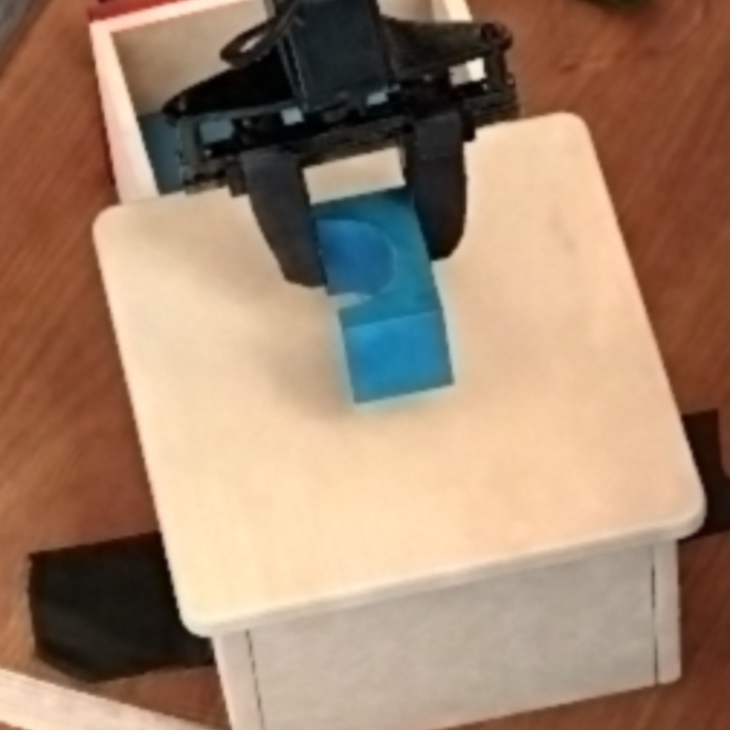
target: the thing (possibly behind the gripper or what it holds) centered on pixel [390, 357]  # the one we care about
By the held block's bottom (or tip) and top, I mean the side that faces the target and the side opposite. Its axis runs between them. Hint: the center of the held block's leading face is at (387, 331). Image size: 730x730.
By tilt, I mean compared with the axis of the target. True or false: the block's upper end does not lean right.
true
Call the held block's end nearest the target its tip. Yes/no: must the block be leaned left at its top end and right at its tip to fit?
no
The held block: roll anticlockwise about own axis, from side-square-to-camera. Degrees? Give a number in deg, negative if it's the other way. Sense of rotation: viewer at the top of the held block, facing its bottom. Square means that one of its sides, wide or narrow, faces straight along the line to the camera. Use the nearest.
+3.7
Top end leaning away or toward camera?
away
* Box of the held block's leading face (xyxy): [322, 258, 455, 405]
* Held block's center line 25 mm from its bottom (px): (377, 264)
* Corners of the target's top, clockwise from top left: (88, 208), (584, 103), (709, 515), (184, 626)
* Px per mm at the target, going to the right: 3.5
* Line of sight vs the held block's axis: 50.5°
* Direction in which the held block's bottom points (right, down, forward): [0.19, 0.75, 0.63]
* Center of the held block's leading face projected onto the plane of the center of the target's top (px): (390, 360)
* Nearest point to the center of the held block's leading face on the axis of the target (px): (387, 327)
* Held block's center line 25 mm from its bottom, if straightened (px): (382, 280)
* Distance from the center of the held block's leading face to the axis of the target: 1.2 mm
